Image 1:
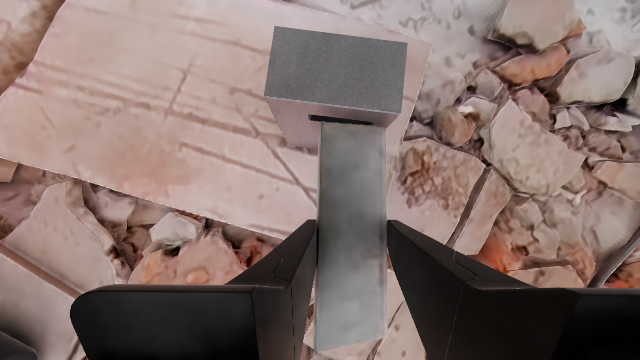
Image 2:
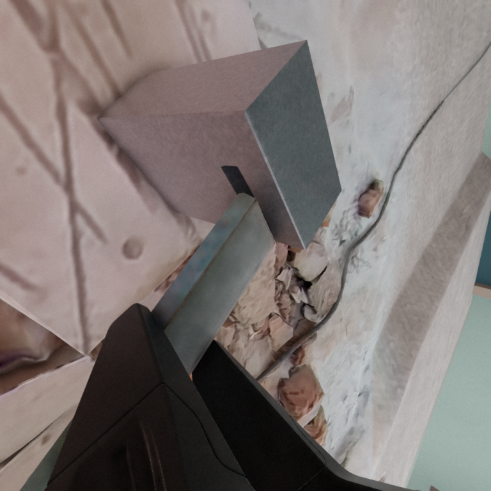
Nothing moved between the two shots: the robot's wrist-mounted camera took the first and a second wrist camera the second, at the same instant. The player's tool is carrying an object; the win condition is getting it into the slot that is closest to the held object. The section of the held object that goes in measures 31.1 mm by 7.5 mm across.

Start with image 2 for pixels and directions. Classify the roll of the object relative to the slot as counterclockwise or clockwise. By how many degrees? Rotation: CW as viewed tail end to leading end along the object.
Clockwise, 14 deg
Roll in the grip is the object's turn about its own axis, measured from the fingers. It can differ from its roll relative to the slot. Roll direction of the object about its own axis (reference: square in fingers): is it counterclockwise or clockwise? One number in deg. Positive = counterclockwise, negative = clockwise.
-15
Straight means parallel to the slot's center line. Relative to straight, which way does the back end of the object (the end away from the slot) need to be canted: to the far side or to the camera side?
Camera side
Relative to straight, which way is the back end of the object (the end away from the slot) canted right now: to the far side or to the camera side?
Far side
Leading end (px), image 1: [352, 124]
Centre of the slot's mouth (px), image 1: [341, 121]
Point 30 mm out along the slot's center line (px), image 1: [333, 183]
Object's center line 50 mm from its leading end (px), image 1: [351, 235]
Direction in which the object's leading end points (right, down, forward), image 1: [0.01, -1.00, 0.00]
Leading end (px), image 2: [260, 218]
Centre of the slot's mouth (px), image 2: [248, 201]
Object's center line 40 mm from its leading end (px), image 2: [191, 318]
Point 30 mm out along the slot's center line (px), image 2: [197, 270]
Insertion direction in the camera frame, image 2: [0.54, -0.77, 0.34]
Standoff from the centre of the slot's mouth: 2.8 mm
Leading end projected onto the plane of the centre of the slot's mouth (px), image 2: [264, 212]
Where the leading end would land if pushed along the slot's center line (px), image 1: [352, 118]
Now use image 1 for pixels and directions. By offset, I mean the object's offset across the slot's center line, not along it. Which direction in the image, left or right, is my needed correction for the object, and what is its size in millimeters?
Left, 5.2 mm
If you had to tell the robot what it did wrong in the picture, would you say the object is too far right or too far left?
I'd say it's too far right.
